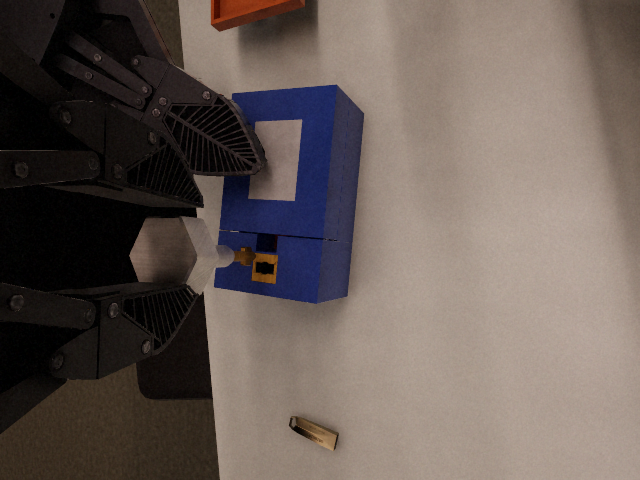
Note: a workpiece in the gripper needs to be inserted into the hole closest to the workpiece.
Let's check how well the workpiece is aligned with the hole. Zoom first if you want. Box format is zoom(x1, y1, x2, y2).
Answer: zoom(200, 200, 300, 300)
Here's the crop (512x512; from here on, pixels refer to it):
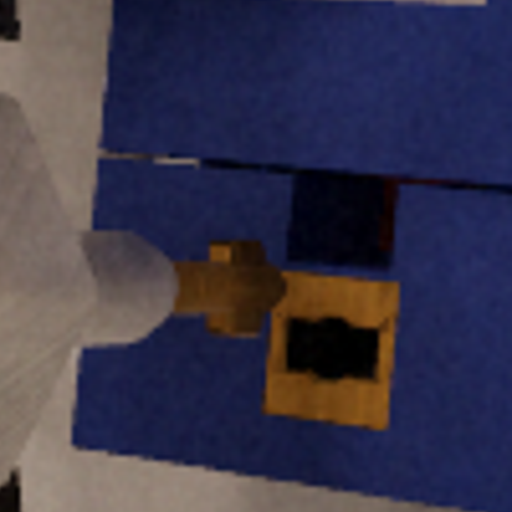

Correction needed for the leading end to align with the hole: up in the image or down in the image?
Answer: down

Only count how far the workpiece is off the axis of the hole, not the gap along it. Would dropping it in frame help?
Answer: Yes

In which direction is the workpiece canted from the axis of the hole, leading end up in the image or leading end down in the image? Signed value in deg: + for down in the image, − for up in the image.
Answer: -1

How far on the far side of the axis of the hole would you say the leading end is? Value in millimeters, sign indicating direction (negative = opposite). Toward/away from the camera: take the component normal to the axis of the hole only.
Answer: 1.4

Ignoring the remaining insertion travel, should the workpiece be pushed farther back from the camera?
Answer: No.
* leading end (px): [277, 287]
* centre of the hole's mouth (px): [329, 348]
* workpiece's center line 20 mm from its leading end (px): [173, 287]
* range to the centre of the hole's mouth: 25.6 cm
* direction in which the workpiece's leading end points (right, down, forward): [0.42, 0.03, 0.91]
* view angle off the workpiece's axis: 34 degrees
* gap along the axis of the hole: 9.3 mm
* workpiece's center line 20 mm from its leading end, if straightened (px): [175, 285]
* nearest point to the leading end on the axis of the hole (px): [287, 350]
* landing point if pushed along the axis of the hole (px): [319, 287]
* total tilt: 1 degree
